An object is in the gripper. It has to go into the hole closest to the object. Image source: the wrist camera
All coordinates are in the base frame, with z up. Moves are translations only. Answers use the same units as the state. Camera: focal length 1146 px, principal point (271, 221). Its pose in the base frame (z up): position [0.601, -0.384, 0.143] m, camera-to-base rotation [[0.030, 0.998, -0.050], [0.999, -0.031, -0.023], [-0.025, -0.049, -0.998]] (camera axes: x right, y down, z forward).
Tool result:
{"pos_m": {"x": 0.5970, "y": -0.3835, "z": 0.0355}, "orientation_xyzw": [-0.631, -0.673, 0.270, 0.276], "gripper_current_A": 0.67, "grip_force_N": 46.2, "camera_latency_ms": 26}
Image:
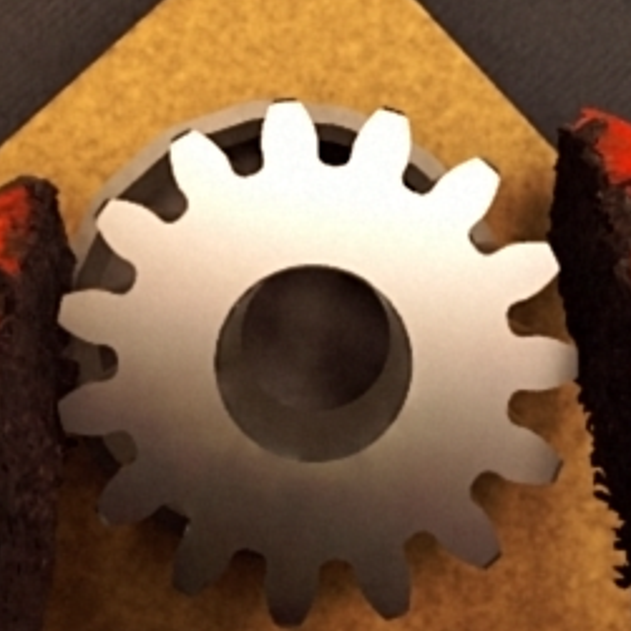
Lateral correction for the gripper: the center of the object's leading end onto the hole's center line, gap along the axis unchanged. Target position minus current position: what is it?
{"x": -0.0009, "y": -0.0035, "z": 0.0000}

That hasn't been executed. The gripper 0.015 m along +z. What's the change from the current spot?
{"x": 0.0000, "y": 0.0000, "z": 0.0150}
